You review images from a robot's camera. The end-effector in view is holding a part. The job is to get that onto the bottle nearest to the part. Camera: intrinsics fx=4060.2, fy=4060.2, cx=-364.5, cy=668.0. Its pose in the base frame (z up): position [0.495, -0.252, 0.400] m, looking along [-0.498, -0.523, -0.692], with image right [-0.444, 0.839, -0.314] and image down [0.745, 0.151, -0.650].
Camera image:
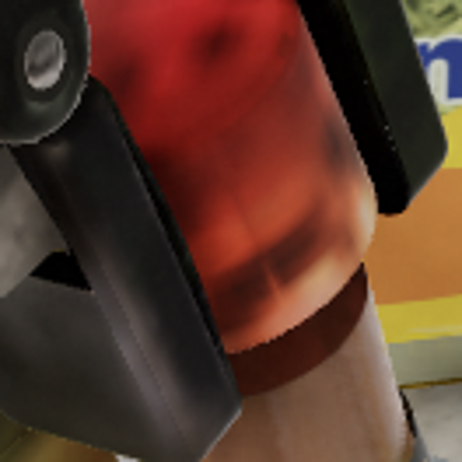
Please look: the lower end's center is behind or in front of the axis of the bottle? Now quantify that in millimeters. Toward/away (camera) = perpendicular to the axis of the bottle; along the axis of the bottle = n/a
0.3 mm behind
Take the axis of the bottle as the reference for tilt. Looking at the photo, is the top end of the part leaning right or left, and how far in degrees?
Left, 4°
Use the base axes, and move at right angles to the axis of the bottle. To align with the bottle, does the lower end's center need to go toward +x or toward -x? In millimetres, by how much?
0.2 mm +x
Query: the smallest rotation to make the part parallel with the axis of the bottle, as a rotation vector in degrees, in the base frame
[-4, -1, 0]
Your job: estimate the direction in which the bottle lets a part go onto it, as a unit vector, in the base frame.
[0.00, 0.00, -1.00]
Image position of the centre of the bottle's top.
(235, 305)
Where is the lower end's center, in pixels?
(217, 245)
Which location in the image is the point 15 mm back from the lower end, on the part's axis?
(161, 106)
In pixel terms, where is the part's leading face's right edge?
(374, 187)
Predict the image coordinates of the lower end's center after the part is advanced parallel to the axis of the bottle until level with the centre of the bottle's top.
(234, 303)
